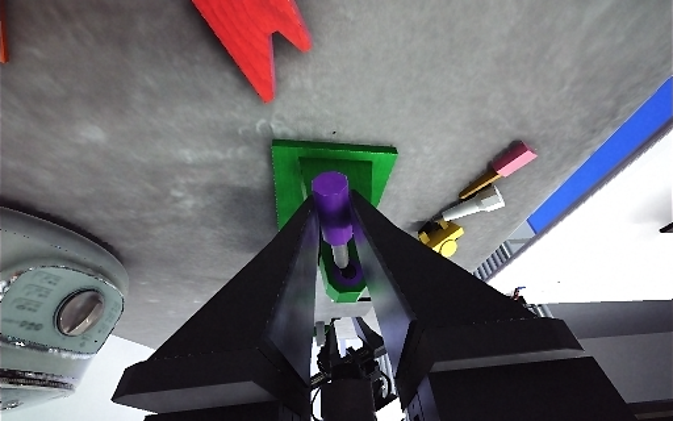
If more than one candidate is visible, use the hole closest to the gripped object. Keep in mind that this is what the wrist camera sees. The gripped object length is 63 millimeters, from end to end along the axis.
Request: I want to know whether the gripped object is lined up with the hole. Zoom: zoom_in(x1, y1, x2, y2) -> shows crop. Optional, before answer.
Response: zoom_in(290, 190, 430, 330)
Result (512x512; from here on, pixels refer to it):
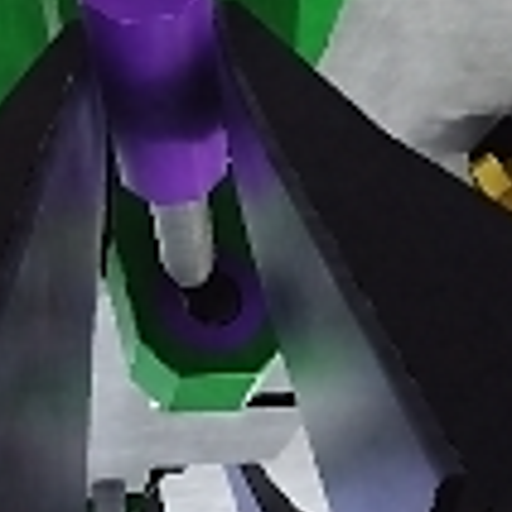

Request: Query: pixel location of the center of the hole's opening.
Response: [211, 297]

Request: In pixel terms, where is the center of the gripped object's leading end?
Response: [190, 271]

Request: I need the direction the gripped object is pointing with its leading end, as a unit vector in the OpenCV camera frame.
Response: [0.10, 0.67, 0.74]

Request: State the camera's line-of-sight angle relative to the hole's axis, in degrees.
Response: 28°

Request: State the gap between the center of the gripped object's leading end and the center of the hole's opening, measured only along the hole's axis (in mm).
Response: 4.3 mm

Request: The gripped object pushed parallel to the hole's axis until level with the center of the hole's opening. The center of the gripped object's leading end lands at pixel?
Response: [187, 283]

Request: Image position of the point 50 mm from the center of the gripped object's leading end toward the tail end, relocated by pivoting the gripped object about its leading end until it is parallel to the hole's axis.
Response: [247, 69]

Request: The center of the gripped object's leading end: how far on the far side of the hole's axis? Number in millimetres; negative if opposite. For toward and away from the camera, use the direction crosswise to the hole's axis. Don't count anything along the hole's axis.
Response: 1.1

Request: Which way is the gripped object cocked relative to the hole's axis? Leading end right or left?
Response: right

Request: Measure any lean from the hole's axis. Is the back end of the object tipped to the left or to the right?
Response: left
